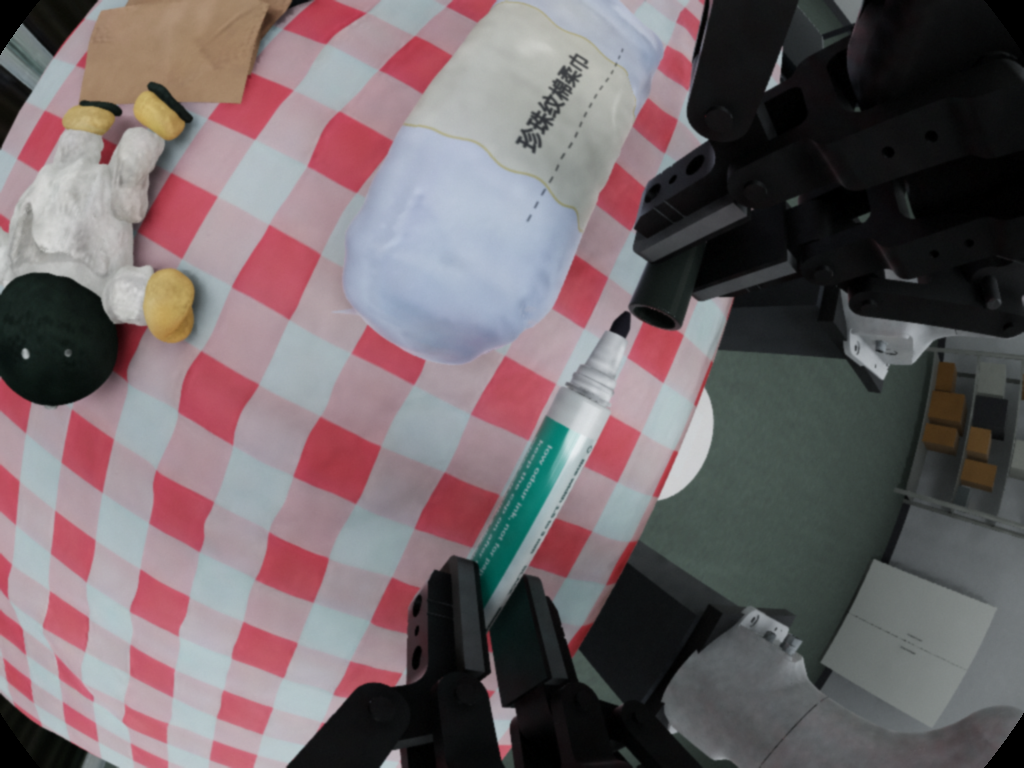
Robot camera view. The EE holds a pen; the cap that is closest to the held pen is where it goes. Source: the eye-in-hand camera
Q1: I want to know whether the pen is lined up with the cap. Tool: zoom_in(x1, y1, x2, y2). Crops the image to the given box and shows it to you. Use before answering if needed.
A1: zoom_in(580, 260, 730, 410)
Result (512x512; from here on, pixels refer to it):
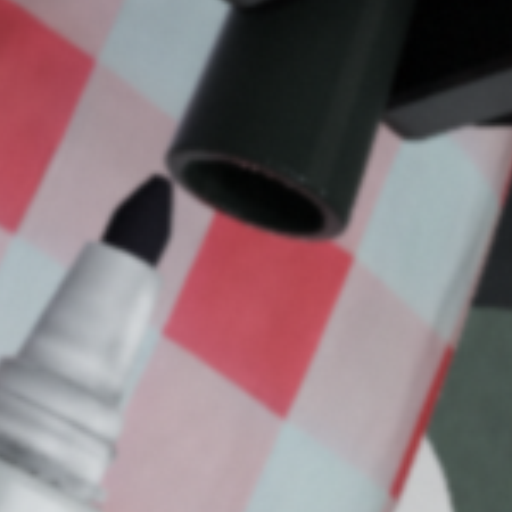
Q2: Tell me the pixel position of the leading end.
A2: (163, 178)
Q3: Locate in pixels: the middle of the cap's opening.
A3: (253, 197)
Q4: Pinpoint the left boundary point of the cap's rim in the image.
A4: (182, 167)
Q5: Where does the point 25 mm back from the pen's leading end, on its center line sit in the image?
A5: (30, 454)
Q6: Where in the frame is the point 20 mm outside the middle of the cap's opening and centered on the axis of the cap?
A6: (165, 418)
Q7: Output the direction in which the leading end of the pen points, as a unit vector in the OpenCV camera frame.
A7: [0.45, -0.89, -0.04]
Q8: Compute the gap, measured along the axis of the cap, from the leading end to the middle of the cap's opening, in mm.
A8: 2 mm
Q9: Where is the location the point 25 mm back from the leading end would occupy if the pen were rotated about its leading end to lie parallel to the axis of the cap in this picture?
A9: (45, 460)
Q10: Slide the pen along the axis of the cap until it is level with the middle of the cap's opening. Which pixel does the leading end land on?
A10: (172, 155)
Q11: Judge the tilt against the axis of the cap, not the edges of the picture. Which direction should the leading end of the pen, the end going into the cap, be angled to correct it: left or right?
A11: left
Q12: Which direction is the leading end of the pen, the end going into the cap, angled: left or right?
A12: right
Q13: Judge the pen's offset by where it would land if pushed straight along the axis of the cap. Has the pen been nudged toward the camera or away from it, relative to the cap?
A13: Toward it
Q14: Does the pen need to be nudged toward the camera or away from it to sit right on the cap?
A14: Away from it
